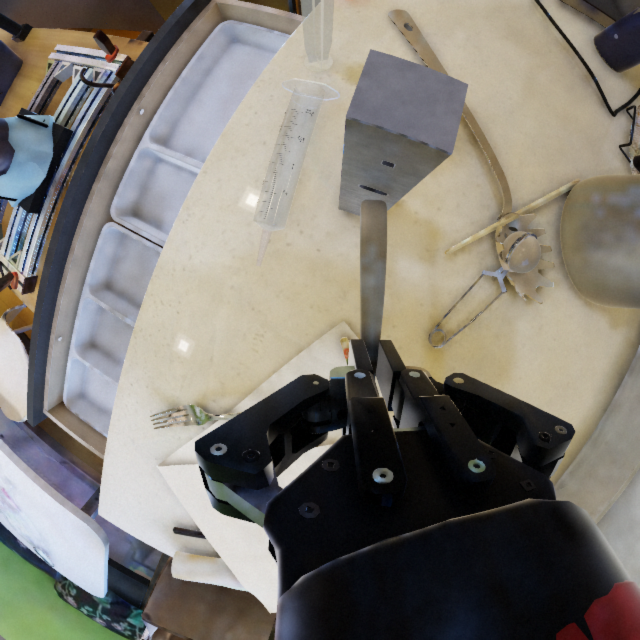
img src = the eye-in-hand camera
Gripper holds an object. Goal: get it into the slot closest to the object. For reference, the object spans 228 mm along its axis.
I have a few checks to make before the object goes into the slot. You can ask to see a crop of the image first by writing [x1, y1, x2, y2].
[280, 160, 420, 300]
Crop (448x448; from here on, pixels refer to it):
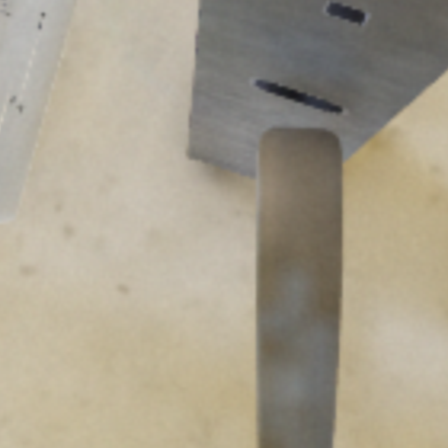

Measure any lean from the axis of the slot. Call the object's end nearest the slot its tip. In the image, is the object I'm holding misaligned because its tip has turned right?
No

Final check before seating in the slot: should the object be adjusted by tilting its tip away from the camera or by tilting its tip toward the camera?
It should be adjusted by tilting its tip 5° toward the camera.

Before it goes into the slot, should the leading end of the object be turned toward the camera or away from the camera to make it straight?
toward

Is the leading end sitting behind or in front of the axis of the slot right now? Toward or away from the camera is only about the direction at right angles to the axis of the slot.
in front

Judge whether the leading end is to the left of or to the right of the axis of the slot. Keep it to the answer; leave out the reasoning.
right

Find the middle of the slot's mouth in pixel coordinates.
[298, 96]

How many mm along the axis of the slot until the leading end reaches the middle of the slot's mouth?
7.4 mm

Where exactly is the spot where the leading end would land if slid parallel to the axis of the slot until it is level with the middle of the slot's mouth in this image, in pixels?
[312, 89]

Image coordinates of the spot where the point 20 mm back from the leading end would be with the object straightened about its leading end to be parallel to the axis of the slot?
[266, 236]
